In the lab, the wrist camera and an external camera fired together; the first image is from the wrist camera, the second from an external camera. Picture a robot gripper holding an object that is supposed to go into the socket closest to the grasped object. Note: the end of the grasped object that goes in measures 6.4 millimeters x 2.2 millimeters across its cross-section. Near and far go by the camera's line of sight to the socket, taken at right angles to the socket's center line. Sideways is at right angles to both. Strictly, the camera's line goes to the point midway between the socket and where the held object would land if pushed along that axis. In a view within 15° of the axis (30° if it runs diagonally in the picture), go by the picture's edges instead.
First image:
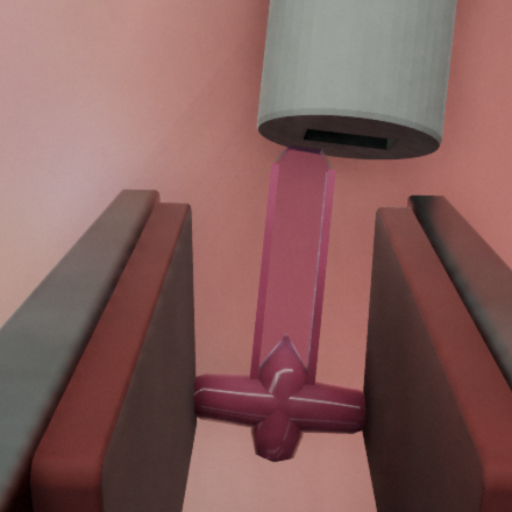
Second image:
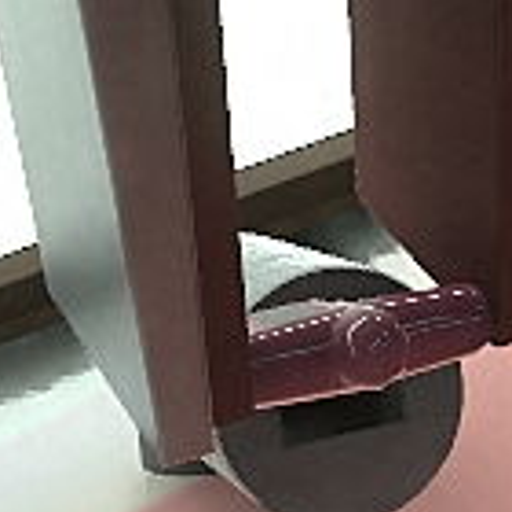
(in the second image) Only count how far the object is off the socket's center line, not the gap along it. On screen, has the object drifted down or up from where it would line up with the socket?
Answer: Up
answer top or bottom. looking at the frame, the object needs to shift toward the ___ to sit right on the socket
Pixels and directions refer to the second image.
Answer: bottom
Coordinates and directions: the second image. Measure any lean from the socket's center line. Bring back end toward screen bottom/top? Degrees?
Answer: Toward screen bottom, 2°
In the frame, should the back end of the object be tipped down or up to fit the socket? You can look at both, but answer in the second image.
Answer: down
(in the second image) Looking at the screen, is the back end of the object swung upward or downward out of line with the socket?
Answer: upward
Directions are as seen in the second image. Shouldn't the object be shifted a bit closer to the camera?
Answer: No
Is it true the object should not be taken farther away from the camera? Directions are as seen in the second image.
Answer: No
